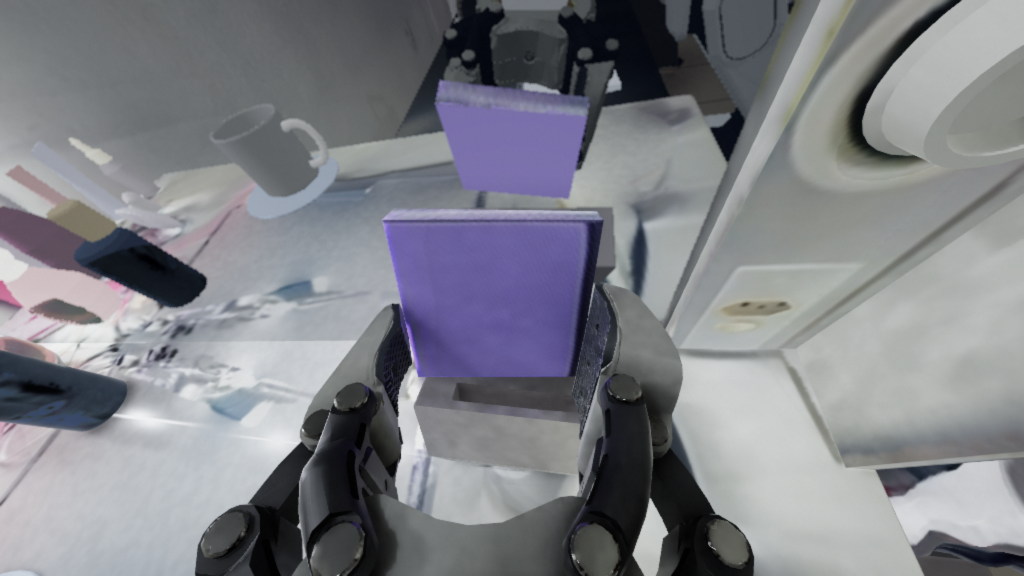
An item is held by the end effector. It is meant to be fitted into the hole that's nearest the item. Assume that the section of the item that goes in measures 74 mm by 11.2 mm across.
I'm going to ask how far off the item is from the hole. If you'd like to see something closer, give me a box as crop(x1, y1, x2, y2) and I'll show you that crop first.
crop(280, 140, 670, 530)
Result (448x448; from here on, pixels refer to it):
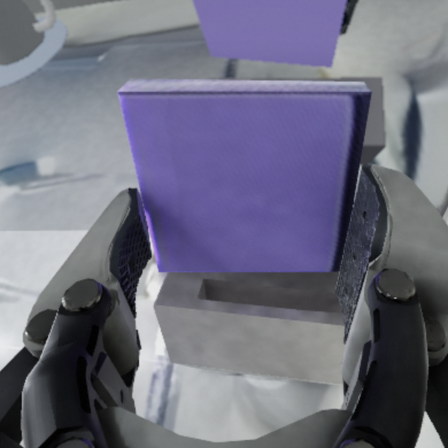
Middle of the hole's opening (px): x=274, y=296
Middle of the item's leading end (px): x=250, y=264
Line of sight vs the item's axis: 40 degrees
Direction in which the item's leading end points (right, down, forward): [-0.01, 0.81, 0.58]
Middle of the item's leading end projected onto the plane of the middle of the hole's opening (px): x=252, y=311
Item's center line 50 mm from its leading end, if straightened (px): x=246, y=165

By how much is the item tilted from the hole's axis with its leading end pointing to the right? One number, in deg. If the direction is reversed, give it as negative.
-1

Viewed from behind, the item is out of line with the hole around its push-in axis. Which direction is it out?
Counterclockwise

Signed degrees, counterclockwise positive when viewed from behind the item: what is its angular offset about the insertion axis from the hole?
+7

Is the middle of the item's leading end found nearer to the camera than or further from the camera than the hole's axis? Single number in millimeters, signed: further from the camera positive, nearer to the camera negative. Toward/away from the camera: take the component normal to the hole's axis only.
-8.2

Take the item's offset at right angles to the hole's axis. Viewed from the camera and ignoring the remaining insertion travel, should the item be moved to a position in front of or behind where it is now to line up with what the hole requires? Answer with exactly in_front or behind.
behind

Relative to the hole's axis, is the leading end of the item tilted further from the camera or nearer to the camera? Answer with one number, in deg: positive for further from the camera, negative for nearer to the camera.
0
